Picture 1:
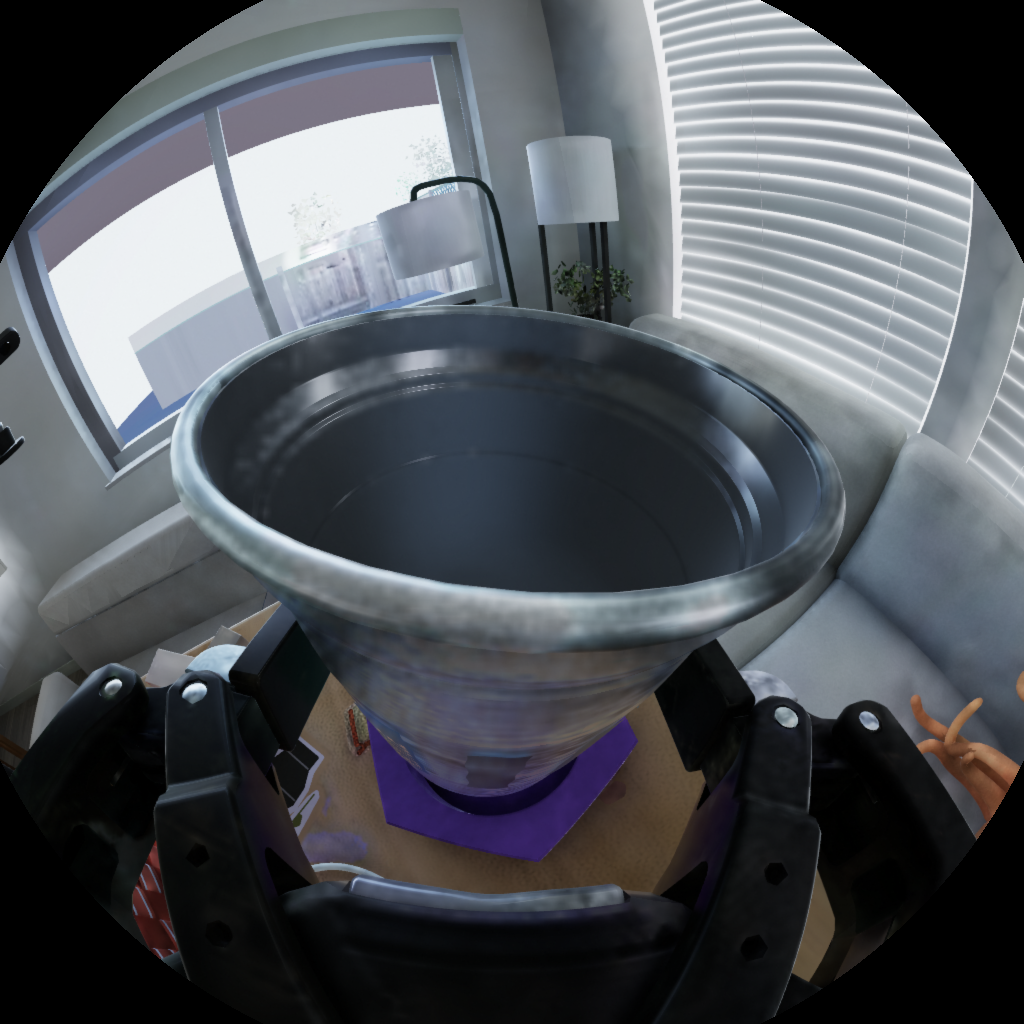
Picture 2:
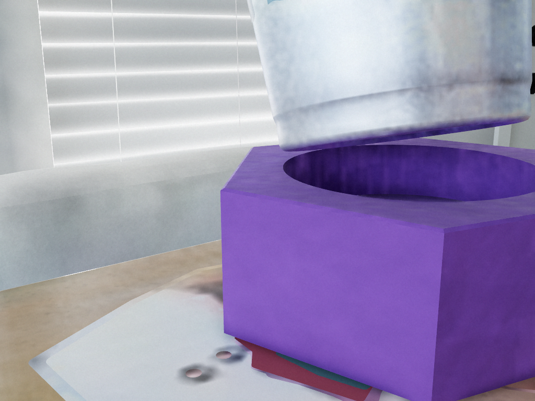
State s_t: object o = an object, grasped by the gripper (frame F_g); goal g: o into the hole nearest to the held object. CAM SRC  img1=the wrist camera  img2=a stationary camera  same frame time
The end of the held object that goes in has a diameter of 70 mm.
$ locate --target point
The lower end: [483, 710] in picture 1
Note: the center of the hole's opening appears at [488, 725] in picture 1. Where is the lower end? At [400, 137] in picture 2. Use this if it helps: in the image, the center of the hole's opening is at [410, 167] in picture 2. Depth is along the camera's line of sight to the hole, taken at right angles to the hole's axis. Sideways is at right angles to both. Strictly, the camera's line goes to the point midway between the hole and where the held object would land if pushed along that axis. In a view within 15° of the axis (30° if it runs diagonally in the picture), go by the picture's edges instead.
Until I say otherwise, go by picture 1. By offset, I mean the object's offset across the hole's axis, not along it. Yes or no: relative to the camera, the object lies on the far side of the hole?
Yes

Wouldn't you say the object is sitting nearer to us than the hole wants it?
No

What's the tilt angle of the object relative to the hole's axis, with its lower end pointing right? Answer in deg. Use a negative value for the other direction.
-14

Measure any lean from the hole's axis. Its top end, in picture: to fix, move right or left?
left
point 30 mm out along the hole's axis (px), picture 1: [469, 700]
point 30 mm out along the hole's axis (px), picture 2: [417, 57]
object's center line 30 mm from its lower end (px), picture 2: [388, 28]
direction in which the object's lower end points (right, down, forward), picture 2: [0.12, 0.99, 0.05]
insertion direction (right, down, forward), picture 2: [0.00, 0.96, 0.27]
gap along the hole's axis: 8.6 mm
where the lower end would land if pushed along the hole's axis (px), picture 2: [399, 167]
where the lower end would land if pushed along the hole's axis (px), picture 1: [487, 717]

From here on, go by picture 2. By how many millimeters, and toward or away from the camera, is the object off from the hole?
1.2 mm toward the camera.

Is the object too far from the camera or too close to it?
Too close to the camera, by 1.2 mm.

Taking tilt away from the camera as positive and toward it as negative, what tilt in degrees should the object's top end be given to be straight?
-11°

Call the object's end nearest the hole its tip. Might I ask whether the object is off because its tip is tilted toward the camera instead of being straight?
Yes
